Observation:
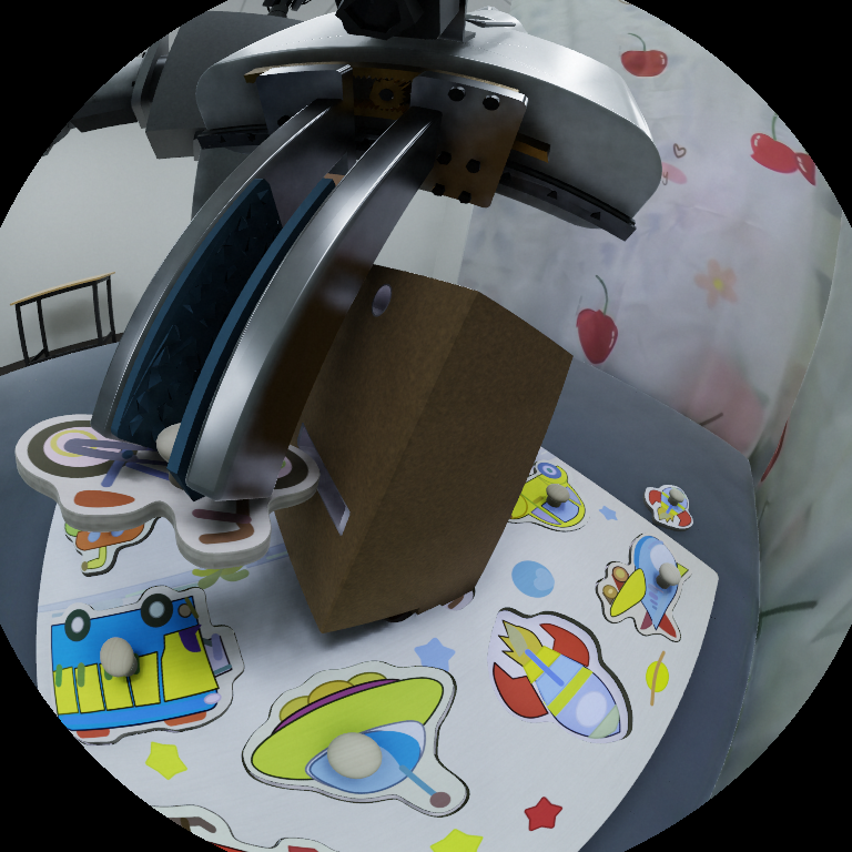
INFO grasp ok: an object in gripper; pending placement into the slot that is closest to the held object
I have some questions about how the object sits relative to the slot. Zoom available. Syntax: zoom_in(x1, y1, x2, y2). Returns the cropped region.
zoom_in(0, 140, 520, 660)
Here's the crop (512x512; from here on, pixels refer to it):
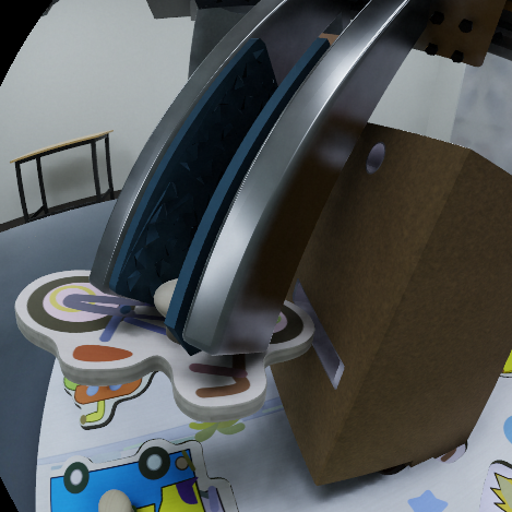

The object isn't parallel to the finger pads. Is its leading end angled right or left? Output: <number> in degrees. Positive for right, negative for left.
+51.2

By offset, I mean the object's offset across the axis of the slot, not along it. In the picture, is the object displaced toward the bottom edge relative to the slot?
No

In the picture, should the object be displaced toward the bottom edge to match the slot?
Yes

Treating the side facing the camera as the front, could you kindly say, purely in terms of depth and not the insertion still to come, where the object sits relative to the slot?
In front of it

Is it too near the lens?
Yes

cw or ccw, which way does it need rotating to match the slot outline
cw

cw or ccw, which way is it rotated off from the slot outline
ccw

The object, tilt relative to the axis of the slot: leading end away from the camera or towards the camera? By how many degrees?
1.1° towards
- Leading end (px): (310, 323)
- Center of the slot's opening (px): (312, 326)
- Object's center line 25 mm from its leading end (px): (209, 316)
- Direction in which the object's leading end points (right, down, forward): [0.75, 0.11, 0.65]
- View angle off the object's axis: 68.4°
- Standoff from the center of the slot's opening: 1.3 mm
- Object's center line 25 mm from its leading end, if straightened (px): (209, 316)
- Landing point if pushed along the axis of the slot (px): (315, 323)
